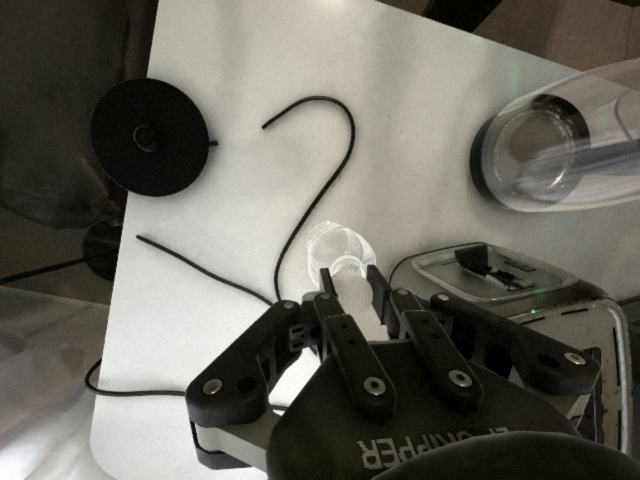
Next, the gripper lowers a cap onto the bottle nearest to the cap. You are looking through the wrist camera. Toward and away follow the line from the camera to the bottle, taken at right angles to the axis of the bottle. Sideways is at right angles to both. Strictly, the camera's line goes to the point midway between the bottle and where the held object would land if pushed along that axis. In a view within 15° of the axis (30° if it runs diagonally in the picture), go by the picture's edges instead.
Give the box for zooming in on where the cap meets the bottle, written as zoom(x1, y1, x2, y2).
zoom(280, 240, 380, 340)
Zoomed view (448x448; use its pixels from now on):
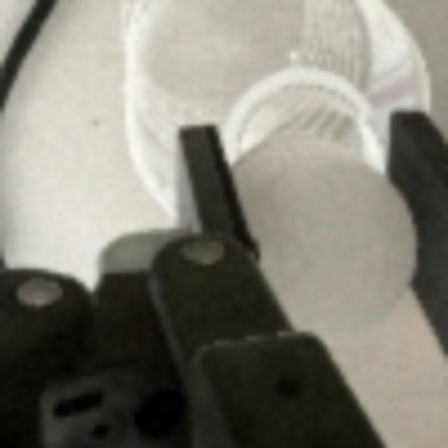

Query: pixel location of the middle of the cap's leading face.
[298, 219]

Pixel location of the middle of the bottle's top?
[318, 174]

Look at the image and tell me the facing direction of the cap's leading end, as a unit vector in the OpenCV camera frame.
[-0.10, -0.07, 0.99]

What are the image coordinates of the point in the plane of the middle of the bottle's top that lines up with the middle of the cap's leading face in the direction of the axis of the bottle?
[286, 195]

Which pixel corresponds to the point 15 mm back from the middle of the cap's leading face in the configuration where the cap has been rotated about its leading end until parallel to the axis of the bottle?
[316, 254]

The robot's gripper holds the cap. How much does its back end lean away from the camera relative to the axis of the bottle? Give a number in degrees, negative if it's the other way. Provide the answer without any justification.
-2
